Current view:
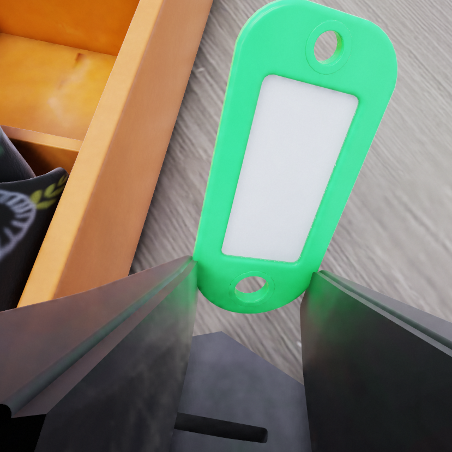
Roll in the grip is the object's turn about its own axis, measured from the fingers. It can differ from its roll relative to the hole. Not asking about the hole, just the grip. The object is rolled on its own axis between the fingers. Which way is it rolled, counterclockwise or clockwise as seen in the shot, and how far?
Counterclockwise, 9.1°
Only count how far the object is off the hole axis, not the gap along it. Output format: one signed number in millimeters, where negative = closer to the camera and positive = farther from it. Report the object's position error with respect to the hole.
16
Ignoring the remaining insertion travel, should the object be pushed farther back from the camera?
No.
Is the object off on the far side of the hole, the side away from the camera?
Yes
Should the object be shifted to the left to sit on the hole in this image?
Yes
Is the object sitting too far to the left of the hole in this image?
No
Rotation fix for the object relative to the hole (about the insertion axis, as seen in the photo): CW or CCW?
CW
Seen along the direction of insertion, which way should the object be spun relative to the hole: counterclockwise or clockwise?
It should be spun clockwise.
